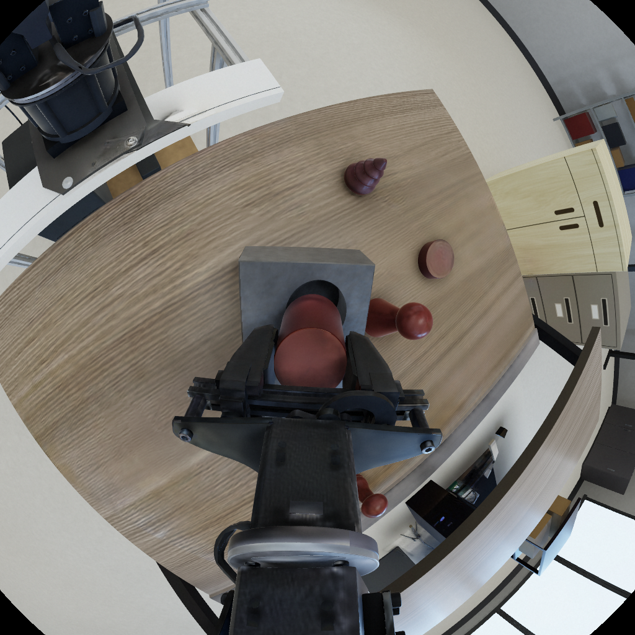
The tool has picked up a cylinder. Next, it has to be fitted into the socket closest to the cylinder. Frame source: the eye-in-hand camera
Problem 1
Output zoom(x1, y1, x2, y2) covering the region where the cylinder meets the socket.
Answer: zoom(240, 250, 390, 400)
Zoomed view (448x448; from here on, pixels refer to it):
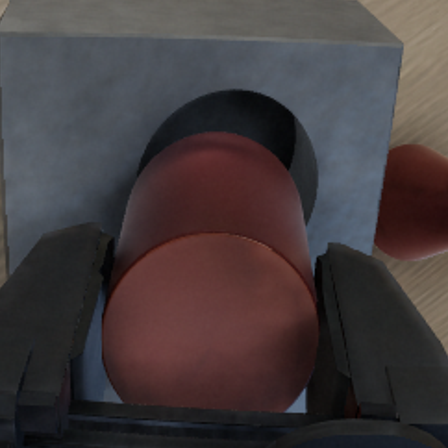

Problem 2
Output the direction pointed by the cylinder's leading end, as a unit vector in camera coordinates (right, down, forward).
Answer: [-0.02, -0.44, 0.90]

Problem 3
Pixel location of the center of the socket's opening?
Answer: x=227, y=191

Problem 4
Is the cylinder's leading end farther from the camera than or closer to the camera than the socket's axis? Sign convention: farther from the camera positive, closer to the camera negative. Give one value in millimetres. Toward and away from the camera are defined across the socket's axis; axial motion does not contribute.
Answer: +6.1

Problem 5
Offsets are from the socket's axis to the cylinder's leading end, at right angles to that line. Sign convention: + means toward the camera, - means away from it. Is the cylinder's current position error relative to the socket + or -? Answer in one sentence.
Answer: The error is -.

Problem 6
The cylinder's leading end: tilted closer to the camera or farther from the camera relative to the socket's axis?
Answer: farther

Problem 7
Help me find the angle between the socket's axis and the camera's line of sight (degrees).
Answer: 27

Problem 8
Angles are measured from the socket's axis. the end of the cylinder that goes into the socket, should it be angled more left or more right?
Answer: left

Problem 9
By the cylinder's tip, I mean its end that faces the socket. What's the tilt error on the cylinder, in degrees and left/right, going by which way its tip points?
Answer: 6° right

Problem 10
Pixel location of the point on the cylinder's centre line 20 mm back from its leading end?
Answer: x=213, y=279

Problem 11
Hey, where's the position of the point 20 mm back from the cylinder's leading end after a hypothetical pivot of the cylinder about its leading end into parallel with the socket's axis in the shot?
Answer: x=225, y=280

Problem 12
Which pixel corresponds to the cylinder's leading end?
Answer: x=213, y=227

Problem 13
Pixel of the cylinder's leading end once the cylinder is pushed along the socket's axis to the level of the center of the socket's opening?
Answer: x=212, y=222

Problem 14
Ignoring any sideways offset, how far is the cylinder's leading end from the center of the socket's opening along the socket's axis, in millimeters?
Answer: 2.0 mm

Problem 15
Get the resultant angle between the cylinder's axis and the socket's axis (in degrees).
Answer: 6
